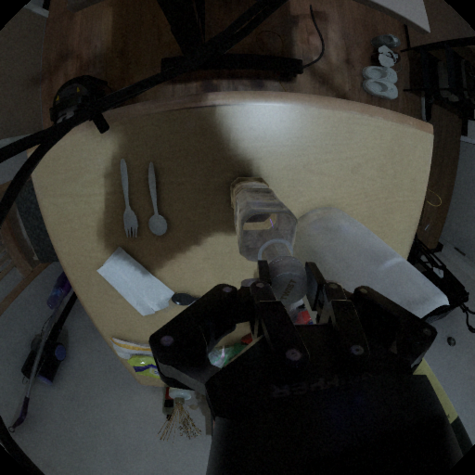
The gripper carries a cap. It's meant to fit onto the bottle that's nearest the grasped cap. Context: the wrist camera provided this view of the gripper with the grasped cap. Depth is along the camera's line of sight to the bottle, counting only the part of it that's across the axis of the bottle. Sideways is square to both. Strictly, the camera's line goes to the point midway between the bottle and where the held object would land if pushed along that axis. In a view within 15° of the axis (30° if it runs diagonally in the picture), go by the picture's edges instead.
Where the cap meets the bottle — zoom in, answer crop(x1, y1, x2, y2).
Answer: crop(240, 220, 340, 320)
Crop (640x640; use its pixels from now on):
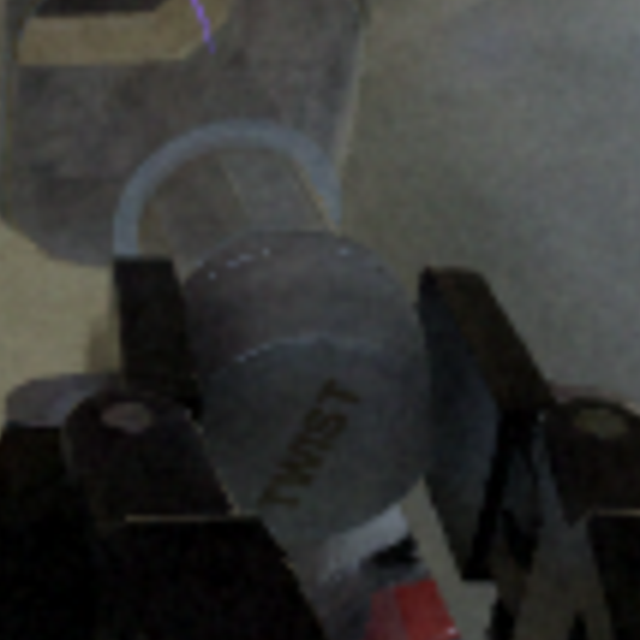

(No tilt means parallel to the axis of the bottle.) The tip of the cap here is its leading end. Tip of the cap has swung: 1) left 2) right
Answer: 2

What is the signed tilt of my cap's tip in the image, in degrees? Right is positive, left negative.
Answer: 6°

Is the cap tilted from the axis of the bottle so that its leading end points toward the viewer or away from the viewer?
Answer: Away

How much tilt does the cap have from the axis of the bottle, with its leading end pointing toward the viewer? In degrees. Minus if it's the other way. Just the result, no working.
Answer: -6

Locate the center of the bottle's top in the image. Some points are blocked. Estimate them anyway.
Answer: [264, 308]

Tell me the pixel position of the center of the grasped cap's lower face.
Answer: [288, 341]

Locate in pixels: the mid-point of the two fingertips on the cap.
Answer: [288, 333]

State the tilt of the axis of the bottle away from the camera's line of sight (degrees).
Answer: 39°

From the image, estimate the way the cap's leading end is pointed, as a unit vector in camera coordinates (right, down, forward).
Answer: [0.07, -0.42, 0.91]

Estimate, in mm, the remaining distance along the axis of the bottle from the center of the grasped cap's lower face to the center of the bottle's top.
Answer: 6.4 mm

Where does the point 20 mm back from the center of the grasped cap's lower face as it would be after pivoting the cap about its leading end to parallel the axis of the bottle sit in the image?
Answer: [333, 446]

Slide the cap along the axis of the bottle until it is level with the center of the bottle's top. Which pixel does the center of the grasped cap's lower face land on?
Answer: [275, 311]
